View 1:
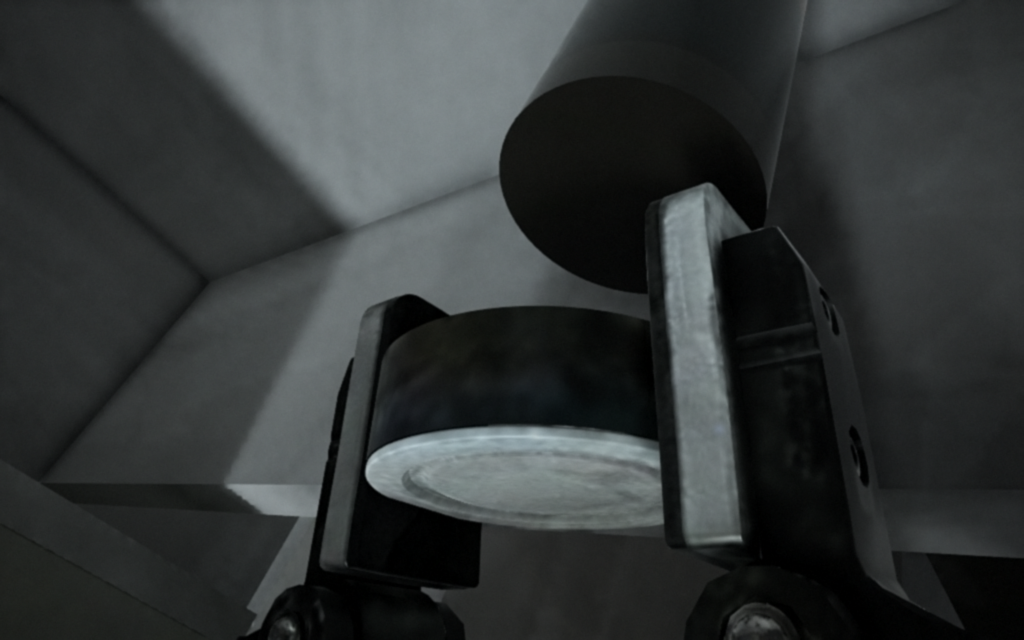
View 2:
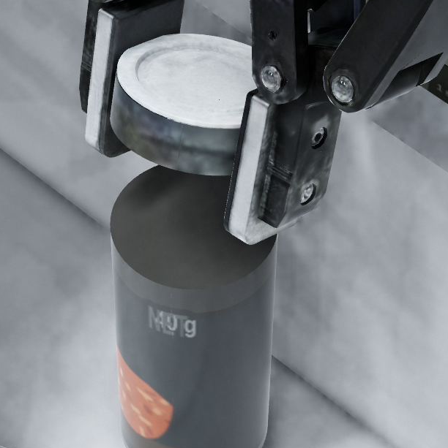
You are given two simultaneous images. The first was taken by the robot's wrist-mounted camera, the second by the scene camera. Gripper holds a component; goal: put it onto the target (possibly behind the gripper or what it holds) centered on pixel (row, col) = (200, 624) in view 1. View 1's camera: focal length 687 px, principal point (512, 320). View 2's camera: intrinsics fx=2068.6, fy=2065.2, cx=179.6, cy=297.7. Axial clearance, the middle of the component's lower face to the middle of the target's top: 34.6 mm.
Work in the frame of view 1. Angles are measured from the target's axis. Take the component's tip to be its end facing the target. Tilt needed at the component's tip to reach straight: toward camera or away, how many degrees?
Away, 9°
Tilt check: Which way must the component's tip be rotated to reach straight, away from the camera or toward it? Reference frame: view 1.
The tip must be rotated 9° away from the camera.
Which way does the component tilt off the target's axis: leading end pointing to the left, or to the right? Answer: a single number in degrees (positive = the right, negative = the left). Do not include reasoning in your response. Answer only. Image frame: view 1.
-18
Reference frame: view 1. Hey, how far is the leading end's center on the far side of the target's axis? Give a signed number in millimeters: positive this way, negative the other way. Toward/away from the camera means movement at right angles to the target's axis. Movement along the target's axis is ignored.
1.0
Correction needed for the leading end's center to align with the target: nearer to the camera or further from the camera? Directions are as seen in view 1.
Nearer
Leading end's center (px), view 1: (549, 386)
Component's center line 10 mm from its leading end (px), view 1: (546, 467)
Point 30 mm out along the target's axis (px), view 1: (564, 353)
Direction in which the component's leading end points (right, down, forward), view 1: [0.06, -0.89, 0.46]
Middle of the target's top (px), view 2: (194, 222)
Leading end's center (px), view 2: (199, 127)
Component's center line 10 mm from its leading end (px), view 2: (205, 88)
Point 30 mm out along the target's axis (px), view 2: (194, 140)
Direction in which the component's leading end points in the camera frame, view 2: [-0.13, 0.81, 0.57]
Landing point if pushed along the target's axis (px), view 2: (198, 223)
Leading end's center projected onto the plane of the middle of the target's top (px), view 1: (621, 204)
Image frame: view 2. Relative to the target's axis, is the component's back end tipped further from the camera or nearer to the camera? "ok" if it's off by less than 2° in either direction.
Further
